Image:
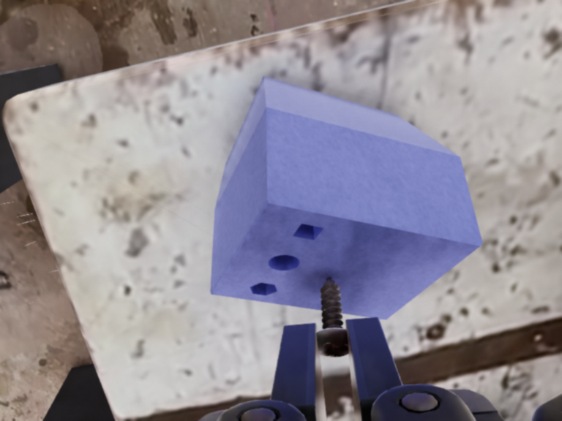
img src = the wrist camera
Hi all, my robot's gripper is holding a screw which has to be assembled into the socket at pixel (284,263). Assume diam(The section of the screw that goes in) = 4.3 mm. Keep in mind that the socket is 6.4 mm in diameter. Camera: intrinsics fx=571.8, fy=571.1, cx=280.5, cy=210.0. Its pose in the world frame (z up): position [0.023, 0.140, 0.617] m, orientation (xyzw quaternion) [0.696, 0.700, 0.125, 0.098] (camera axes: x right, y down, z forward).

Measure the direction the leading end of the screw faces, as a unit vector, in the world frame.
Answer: [-0.54, 0.02, -0.84]
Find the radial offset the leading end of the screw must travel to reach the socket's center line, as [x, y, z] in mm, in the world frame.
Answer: [-5.1, -9.9, 3.9]
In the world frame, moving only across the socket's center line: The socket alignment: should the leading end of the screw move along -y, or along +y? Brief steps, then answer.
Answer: Move right ≈ -9.3 mm, along [-0.08, 1.00, 0.06]
Move farther from the camera ≈ -7.3 mm, along [0.79, 0.10, -0.60]
y: -9.3 × 1.0 + -7.3 × 0.1 = -10.0 mm
So: -y
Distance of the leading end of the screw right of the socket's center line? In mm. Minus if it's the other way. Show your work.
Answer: Leading end at (329, 278), socket at (284, 263)
Gap along the axis ≈ 0.2 mm
Pushed straight in, it lands at (329, 277)
Its miss has a component of 44.2 px right
Scale that way ≈ 4.77 px/mm
Offset = 44.2 / 4.77 = 9.3 mm
So: 9.3
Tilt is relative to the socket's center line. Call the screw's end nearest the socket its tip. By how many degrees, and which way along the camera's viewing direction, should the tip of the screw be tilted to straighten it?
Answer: 5° toward the camera
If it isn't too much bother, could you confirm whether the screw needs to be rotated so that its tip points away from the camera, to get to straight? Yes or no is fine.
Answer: No
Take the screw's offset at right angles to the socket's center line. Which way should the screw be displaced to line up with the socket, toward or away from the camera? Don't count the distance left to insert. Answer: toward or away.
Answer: toward
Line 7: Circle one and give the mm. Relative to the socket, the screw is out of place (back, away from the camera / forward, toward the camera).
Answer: Back, away from the camera, 7.3 mm
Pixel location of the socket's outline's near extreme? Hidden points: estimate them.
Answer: (283, 255)
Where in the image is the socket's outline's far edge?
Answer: (284, 270)
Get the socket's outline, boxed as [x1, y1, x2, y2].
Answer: [268, 255, 299, 270]
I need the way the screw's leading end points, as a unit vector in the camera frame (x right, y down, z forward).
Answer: [0.00, -0.77, 0.63]
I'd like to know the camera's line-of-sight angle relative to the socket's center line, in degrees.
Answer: 61°
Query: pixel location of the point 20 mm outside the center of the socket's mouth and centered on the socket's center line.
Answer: (286, 357)
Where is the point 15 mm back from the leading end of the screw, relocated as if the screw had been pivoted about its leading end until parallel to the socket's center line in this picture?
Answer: (334, 345)
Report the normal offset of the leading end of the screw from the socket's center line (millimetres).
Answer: 11.8 mm
